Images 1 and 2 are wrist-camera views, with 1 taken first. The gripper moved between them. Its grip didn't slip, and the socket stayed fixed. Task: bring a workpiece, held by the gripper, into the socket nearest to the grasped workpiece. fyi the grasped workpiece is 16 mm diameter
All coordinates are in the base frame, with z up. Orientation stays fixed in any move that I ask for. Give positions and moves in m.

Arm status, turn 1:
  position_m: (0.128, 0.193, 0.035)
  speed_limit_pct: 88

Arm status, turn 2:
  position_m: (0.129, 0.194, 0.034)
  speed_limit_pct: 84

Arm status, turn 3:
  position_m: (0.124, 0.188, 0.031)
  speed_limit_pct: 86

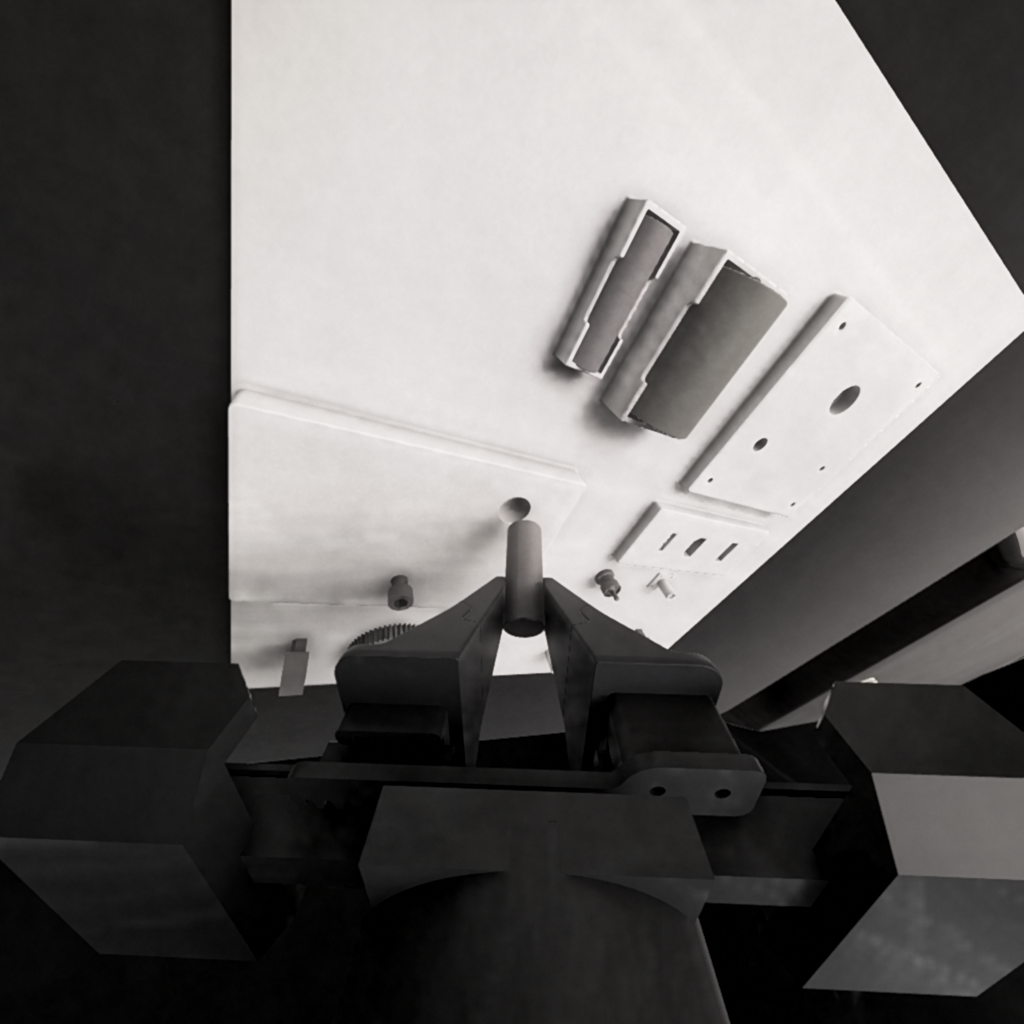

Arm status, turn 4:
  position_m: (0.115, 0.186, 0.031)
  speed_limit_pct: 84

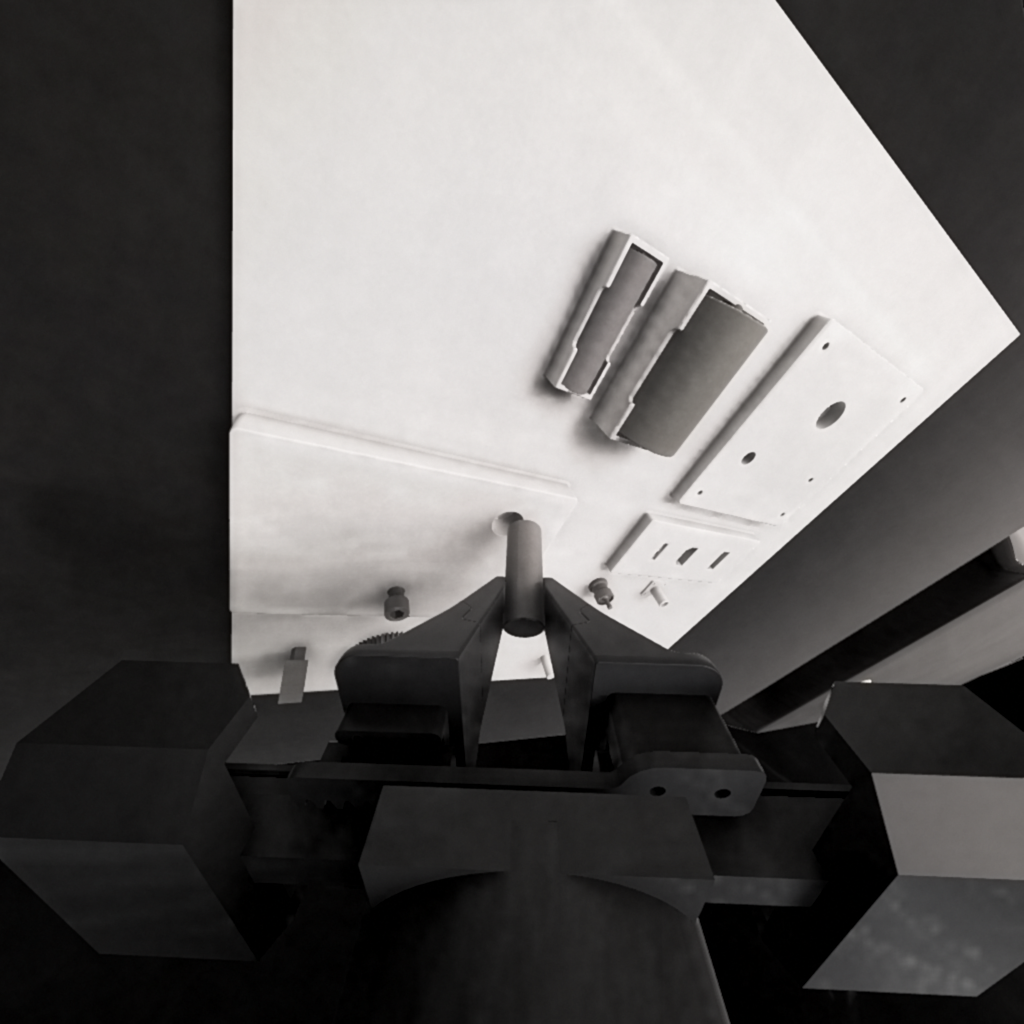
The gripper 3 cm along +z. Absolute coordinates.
(0.115, 0.186, 0.061)
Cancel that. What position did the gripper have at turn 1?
(0.128, 0.193, 0.035)
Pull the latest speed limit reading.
84%
